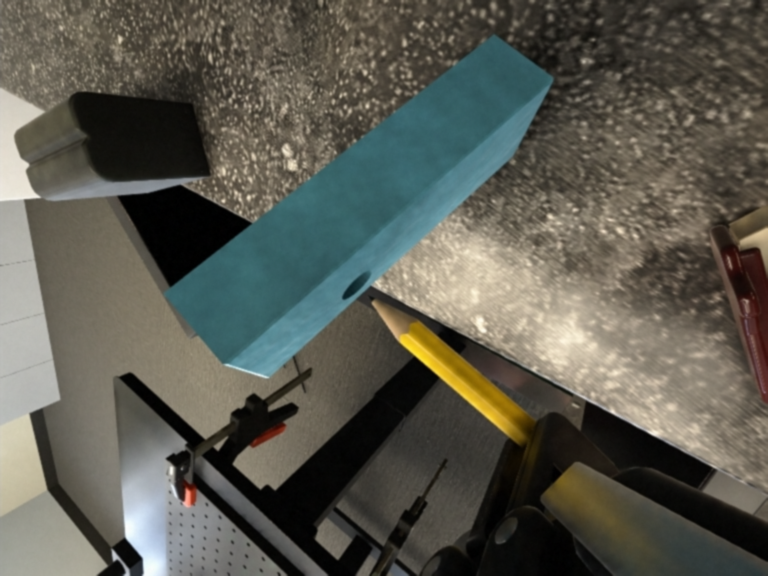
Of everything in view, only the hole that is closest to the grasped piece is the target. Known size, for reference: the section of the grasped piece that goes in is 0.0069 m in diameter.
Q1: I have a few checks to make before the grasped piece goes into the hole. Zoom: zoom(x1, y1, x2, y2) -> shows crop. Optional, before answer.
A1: zoom(290, 260, 470, 440)
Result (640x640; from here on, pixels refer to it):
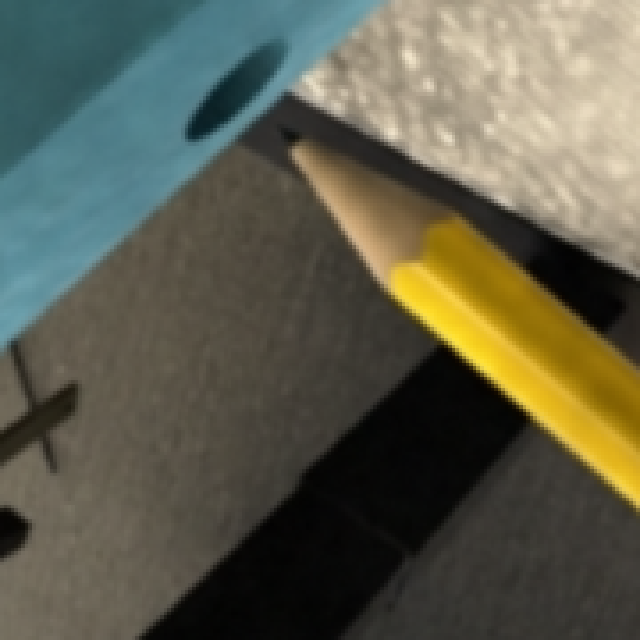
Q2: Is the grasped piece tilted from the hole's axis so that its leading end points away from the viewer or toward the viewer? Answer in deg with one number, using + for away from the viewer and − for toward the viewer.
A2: -7
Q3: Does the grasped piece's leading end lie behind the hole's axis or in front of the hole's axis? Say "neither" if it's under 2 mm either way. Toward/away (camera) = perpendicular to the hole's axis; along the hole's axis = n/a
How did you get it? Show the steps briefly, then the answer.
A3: Leading end at (274, 125), hole at (238, 89)
Gap along the axis ≈ 4.7 mm
Pushed straight in, it lands at (232, 82)
Its miss has a component of 9.5 px toward the viewer
Scale that way ≈ 3.4 px/mm
Offset = 9.5 / 3.4 = 2.8 mm
Answer: In front
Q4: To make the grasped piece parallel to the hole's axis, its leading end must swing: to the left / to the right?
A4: Right
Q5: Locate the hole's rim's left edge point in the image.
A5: (187, 140)
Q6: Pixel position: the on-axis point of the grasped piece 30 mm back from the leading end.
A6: (583, 390)
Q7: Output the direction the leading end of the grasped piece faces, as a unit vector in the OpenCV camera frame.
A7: [-0.76, -0.65, 0.08]
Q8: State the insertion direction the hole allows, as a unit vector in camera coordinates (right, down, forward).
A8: [-0.70, -0.69, 0.20]
